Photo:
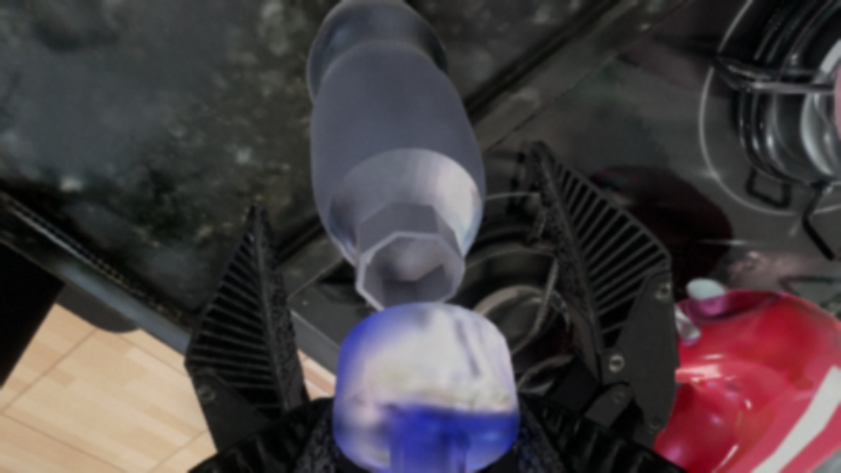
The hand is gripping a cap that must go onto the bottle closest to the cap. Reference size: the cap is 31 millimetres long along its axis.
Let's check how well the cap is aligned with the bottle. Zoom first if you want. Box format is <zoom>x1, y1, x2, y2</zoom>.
<zoom>200, 83, 590, 473</zoom>
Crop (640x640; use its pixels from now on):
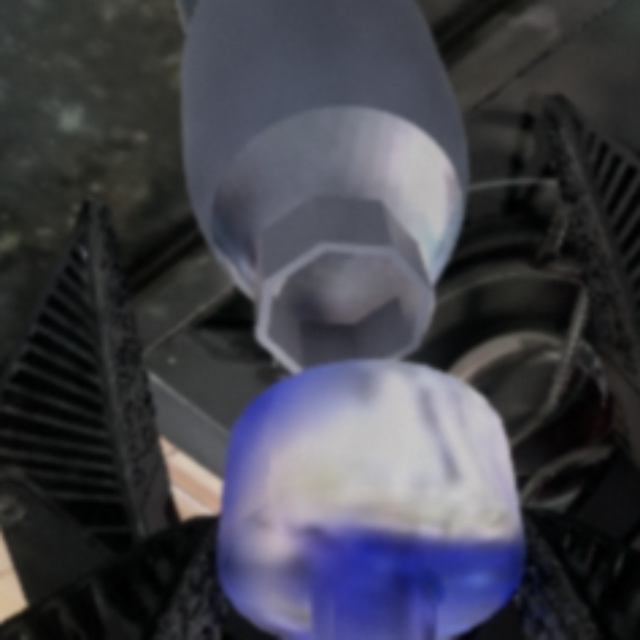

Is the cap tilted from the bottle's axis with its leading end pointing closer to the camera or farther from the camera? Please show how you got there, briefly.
If it were straight, the cap would be seen about 46° from end-on
It's seen about 51° from end-on
Its rear end leans 51 - 46 = 5° farther from the camera, so its leading end points closer to the camera
So: Closer

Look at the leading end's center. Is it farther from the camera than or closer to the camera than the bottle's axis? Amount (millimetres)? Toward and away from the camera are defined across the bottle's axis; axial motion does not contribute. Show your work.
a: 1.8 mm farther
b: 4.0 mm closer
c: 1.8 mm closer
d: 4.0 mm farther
Leading end at (367, 453), bottle at (344, 315)
Gap along the axis ≈ 29.6 mm
Pushed straight on, it lands at (339, 292)
Its miss has a component of 23.7 px closer to the camera
Scale that way ≈ 5.96 px/mm
Offset = 23.7 / 5.96 = 4.0 mm
So: b

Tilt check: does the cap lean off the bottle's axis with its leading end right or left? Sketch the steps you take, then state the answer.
Leading end at (367, 453)
20 mm back along its center line: (373, 627)
If it were straight, that would be at (395, 613)
The difference has a component of 24.3 px left
At about 11.03 px/mm, that's 24.3 / 11.03 = 2.2 mm
Its rear end leans asin(2.2 / 20) = 6° that way, so its leading end points right
So: Right
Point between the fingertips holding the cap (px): (368, 476)
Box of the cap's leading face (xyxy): [226, 355, 506, 534]
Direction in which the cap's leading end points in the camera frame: [-0.02, -0.63, 0.77]
